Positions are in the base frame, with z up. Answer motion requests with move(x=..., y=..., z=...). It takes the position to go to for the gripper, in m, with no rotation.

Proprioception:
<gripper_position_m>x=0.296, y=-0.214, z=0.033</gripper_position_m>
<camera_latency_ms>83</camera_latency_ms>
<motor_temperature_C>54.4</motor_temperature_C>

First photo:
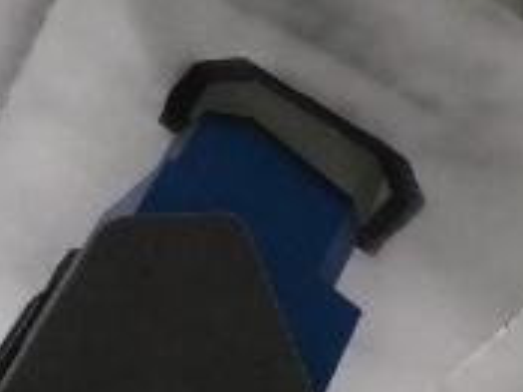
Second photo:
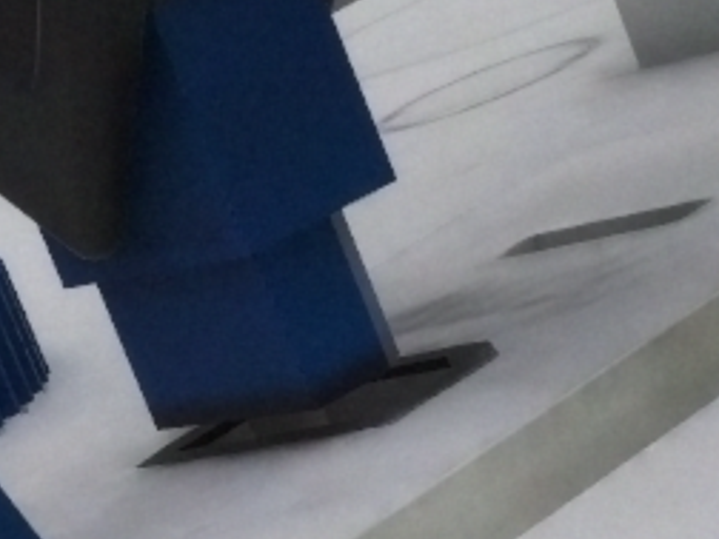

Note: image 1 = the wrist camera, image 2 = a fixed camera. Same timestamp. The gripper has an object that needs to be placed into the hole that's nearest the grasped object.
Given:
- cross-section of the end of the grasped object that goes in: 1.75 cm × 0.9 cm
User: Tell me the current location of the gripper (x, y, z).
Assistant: x=0.296, y=-0.214, z=0.033
